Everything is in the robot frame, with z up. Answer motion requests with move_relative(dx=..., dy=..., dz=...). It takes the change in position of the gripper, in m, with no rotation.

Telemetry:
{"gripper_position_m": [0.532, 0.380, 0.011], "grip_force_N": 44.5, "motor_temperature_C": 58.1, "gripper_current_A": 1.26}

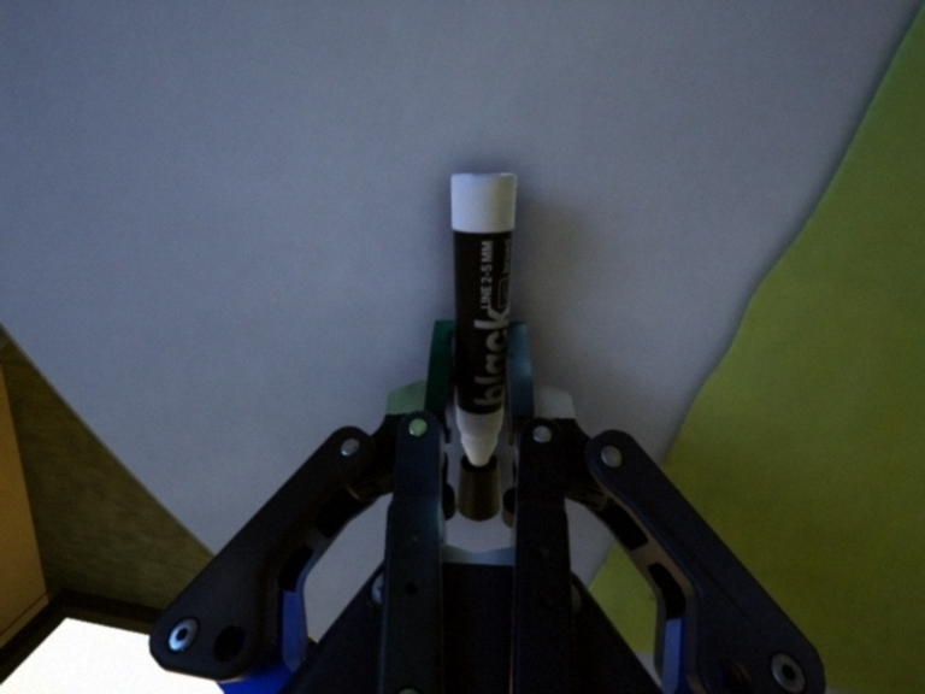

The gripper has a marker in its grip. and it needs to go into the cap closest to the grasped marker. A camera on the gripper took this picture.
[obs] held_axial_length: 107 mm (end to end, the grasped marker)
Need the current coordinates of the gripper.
[0.532, 0.380, 0.011]
